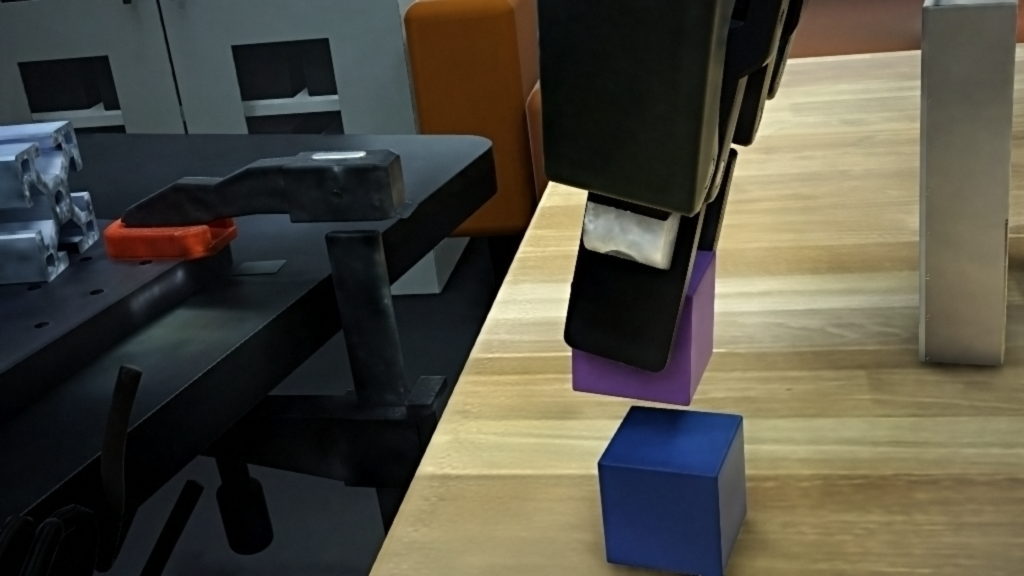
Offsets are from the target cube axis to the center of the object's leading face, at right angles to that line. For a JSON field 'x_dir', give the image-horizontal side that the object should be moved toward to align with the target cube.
right

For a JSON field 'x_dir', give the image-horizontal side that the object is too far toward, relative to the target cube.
left

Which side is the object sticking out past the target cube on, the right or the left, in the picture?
left

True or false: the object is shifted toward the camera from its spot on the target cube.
False

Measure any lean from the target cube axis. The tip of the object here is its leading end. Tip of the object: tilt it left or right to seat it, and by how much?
Right by 4.3°

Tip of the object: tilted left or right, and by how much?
Left by 4.3°

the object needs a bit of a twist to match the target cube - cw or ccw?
cw

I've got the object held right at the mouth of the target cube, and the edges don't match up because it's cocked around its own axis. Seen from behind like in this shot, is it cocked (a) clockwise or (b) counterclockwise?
b
